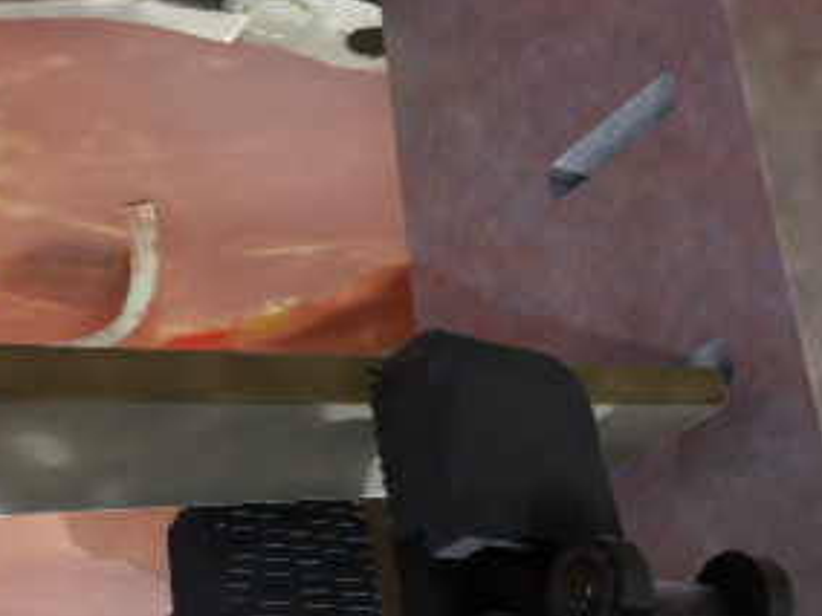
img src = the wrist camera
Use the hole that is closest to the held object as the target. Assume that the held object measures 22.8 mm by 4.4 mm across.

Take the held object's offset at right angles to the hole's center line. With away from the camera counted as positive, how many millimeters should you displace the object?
3.8 mm

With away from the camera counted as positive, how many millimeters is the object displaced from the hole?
-3.8 mm

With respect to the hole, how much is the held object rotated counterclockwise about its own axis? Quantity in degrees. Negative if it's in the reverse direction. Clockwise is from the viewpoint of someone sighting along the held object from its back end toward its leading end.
3

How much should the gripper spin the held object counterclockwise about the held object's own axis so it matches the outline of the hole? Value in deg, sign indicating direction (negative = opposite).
-3

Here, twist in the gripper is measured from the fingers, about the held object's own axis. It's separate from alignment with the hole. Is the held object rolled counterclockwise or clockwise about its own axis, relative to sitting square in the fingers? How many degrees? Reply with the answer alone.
Counterclockwise, 1 degree

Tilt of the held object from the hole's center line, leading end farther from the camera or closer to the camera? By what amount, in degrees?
Farther, 10 degrees

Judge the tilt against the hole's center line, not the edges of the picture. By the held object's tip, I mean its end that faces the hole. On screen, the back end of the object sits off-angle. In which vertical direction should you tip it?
Up

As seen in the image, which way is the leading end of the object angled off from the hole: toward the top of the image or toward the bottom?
top

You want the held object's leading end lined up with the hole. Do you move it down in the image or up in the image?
Up

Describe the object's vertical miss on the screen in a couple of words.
Too far down
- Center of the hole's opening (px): (656, 398)
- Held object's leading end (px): (652, 428)
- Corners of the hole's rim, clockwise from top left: (586, 416), (725, 331), (735, 378), (593, 460)
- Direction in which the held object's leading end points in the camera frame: [0.70, 0.02, 0.71]
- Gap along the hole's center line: 3.2 mm
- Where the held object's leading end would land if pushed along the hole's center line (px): (673, 432)
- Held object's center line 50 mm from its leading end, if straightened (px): (240, 354)
